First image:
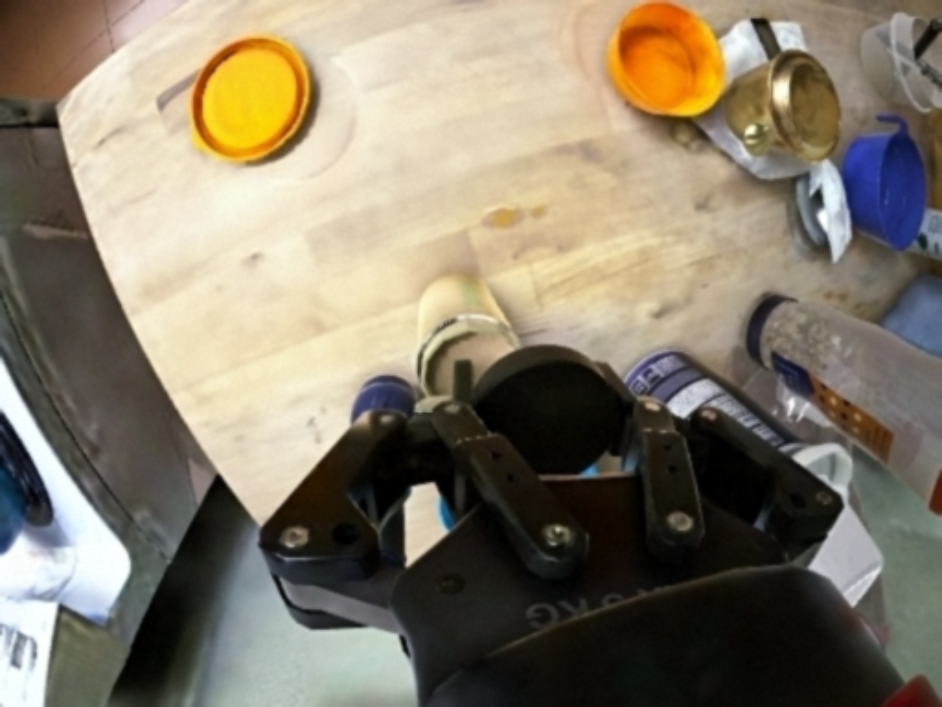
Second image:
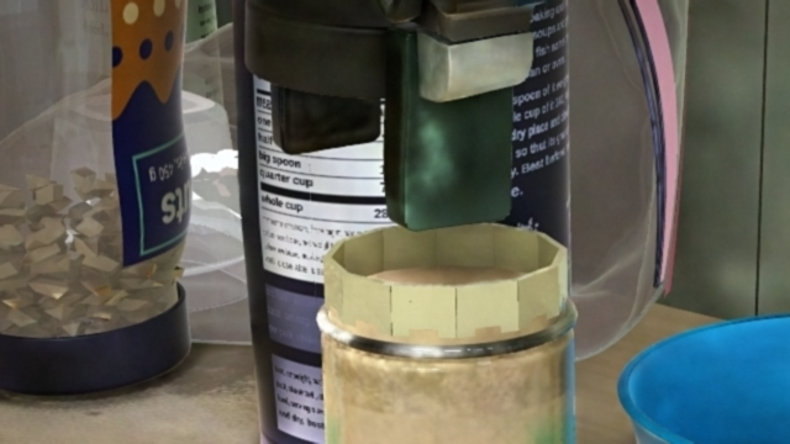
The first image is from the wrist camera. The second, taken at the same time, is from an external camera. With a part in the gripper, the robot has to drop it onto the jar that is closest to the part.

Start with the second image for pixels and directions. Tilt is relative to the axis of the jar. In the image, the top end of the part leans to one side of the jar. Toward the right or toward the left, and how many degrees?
Toward the right, 2.5°

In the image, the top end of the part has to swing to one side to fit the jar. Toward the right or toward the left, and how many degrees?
Toward the left, 2.5°

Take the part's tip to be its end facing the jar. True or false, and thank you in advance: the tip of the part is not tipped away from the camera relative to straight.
False

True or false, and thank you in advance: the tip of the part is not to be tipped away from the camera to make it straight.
True

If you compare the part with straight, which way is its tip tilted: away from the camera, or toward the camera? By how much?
Away from the camera, 3.5 degrees

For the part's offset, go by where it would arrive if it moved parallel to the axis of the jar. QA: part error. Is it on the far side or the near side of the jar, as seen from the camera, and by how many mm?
Far side, 16.8 mm

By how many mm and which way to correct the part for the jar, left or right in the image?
11.2 mm right

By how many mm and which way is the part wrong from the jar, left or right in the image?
11.2 mm left
